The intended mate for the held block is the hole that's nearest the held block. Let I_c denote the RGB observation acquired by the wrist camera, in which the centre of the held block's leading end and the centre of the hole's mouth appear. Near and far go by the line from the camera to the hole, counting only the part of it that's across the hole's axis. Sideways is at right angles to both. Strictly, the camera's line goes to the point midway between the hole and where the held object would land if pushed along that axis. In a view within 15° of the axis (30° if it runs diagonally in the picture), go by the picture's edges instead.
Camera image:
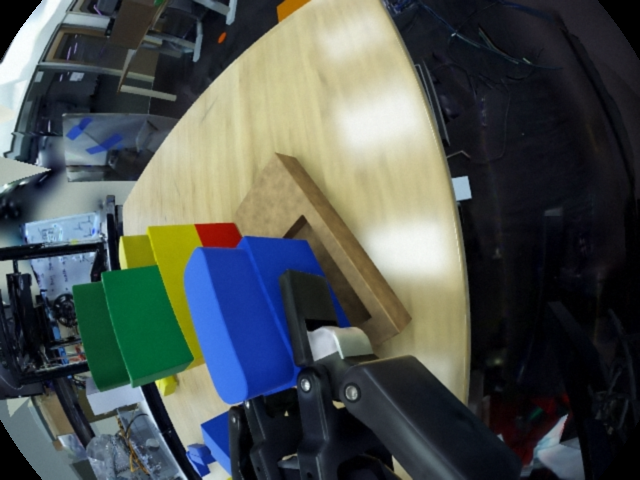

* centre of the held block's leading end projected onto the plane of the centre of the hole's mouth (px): (321, 303)
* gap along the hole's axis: 6.7 mm

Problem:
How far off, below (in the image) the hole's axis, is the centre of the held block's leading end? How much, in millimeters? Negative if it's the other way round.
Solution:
+12.4

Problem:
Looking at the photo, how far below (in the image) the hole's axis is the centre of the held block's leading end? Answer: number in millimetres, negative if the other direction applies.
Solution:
+12.4
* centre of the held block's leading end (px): (313, 306)

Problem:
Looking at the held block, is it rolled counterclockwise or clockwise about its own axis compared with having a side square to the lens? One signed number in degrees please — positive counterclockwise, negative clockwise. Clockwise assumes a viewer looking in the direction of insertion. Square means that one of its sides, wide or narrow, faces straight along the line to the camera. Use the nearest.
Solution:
+17.8
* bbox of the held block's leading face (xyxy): [275, 239, 364, 371]
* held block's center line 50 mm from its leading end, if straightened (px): (232, 340)

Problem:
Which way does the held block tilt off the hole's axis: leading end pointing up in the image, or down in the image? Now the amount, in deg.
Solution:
down, 7.9°

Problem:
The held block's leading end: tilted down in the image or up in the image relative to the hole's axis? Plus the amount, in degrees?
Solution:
down, 7.9°
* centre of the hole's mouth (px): (315, 280)
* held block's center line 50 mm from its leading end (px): (226, 323)
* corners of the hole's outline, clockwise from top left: (302, 213), (372, 318), (328, 344), (271, 250)
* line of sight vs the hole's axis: 39.7°
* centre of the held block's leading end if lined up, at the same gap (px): (307, 283)
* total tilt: 8.0°
